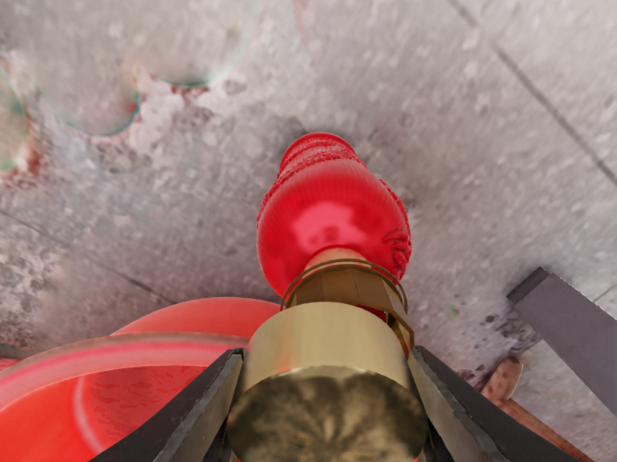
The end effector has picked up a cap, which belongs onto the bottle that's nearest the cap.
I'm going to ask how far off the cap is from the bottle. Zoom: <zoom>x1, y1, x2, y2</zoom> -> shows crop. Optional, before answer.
<zoom>170, 182, 450, 462</zoom>
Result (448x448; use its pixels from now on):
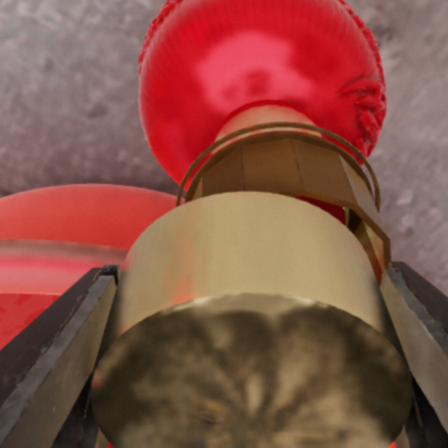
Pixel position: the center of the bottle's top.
(289, 275)
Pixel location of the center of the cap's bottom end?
(245, 291)
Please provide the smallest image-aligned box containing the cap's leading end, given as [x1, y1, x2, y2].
[120, 189, 371, 373]
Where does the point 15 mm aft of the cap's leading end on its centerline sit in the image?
(248, 365)
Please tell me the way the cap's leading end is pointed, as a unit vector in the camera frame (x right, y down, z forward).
[0.01, -0.42, 0.91]
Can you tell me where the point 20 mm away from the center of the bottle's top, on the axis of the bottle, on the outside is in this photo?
(305, 369)
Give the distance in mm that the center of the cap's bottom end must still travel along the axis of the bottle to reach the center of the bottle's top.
5.3 mm
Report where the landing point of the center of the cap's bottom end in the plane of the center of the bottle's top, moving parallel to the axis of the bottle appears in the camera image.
(244, 270)
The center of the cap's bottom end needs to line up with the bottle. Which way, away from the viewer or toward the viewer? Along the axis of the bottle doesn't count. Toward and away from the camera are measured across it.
Away
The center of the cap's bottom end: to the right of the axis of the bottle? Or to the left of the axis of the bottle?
Left
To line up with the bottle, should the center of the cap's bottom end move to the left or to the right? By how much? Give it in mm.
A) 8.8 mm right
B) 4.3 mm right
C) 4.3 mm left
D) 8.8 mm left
A
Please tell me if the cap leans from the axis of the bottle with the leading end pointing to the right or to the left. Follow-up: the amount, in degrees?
1° right
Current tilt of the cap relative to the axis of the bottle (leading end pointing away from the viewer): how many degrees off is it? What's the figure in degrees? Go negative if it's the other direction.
0
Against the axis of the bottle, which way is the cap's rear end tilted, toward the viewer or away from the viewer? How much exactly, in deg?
0°
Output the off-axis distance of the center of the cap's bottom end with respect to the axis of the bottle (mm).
9.2
